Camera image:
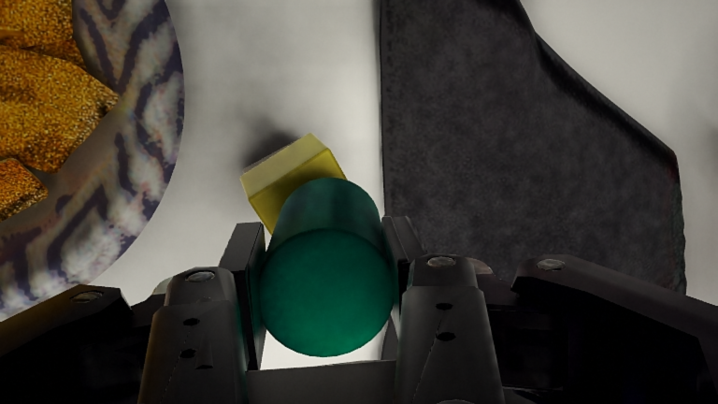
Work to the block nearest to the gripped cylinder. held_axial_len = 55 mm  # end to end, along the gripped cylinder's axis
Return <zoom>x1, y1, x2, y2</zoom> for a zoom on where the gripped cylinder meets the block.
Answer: <zoom>180, 20, 540, 380</zoom>
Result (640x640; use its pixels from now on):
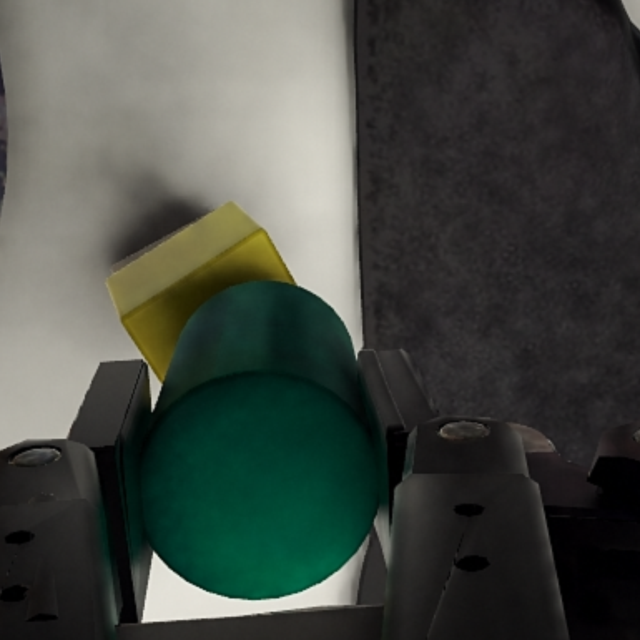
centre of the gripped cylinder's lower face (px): (264, 367)
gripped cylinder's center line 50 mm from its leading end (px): (264, 481)
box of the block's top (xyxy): [118, 226, 341, 450]
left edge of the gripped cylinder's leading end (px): (172, 369)
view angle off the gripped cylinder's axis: 17°
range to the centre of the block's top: 20.7 cm
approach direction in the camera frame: [-0.29, -0.26, 0.92]
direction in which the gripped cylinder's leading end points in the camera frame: [-0.04, -0.25, 0.97]
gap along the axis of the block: 11.7 mm
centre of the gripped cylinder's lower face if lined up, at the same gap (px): (249, 359)
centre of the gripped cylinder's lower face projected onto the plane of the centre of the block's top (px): (248, 348)
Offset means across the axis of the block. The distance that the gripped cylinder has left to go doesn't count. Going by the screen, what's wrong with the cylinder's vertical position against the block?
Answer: It's low
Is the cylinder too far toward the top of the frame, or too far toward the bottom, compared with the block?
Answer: Too far toward the bottom
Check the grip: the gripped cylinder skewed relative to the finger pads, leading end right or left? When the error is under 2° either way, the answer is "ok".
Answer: ok
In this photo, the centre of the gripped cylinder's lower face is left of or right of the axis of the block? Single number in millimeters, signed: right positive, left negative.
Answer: 2.6
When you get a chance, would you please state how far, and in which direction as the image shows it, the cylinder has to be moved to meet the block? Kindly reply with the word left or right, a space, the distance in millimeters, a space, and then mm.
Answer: left 2.6 mm
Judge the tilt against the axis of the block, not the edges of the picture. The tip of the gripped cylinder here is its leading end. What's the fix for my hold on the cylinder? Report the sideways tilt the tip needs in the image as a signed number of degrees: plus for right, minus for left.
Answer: -14°
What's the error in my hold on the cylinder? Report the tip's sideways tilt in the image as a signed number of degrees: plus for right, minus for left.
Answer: 14°
